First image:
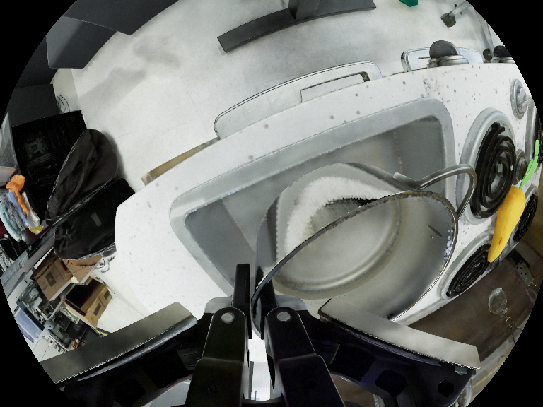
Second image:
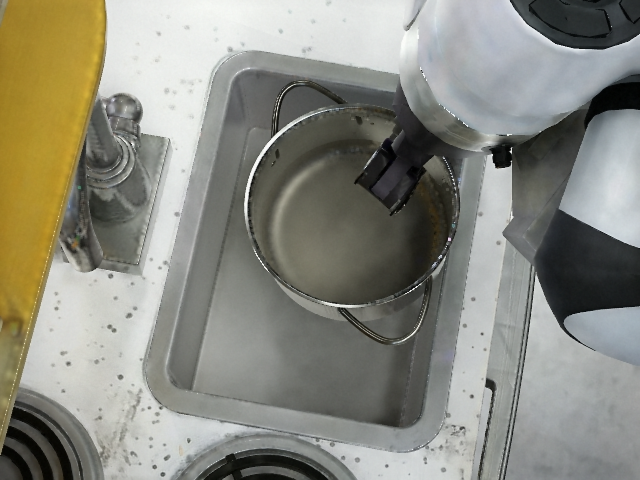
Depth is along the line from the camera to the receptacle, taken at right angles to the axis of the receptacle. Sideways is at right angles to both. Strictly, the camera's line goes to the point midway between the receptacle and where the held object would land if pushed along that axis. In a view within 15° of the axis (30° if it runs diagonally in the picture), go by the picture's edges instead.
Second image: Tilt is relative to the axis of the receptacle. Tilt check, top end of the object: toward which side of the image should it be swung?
Right
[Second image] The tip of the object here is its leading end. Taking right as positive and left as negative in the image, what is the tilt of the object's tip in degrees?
4°
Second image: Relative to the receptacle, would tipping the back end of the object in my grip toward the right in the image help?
Yes
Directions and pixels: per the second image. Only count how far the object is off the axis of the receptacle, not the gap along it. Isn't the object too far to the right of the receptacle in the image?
Yes
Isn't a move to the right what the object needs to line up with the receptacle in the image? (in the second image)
No
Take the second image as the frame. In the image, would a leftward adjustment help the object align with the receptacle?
Yes
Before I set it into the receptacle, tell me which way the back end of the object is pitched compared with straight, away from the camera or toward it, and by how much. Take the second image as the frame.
Toward the camera by 5°
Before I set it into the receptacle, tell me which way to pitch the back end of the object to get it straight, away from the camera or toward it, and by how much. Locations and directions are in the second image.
Away from the camera by 5°
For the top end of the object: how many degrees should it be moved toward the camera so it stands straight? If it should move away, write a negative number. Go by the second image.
-5°
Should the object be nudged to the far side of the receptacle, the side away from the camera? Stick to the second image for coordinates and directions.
No
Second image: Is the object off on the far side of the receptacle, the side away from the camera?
Yes
